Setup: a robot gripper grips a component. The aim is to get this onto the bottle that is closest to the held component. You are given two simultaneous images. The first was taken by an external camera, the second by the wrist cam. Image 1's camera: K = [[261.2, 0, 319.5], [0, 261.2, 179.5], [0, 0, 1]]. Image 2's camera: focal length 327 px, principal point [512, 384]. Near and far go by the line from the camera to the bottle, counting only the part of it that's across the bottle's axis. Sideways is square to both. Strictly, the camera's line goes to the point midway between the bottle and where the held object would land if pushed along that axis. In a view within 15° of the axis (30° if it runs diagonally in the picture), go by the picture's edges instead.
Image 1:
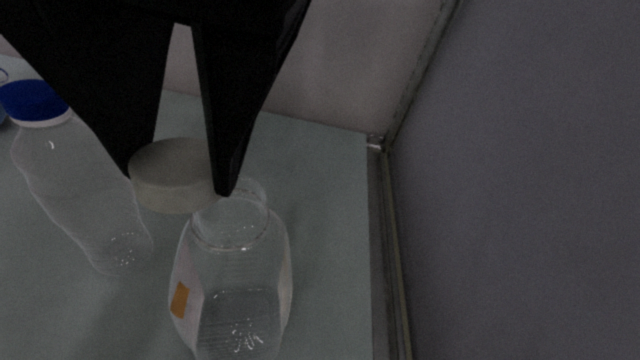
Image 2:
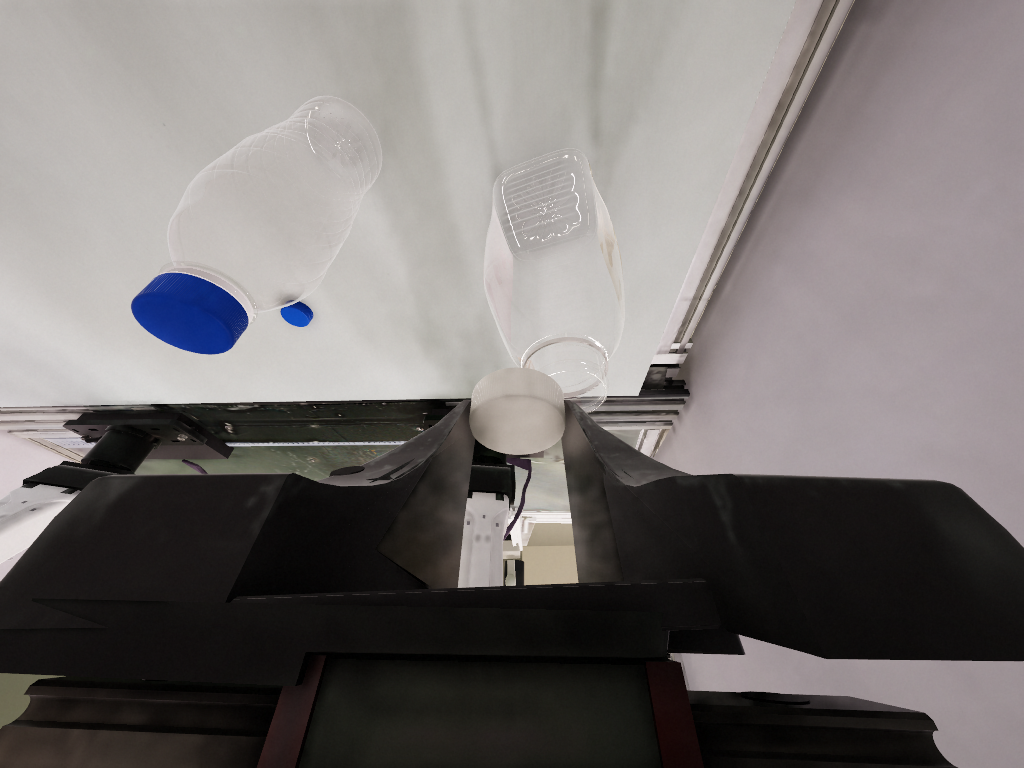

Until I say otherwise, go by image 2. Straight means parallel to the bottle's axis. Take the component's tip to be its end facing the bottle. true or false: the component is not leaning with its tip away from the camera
false
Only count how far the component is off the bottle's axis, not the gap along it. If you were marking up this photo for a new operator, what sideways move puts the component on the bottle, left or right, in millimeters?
Right, 23.2 mm
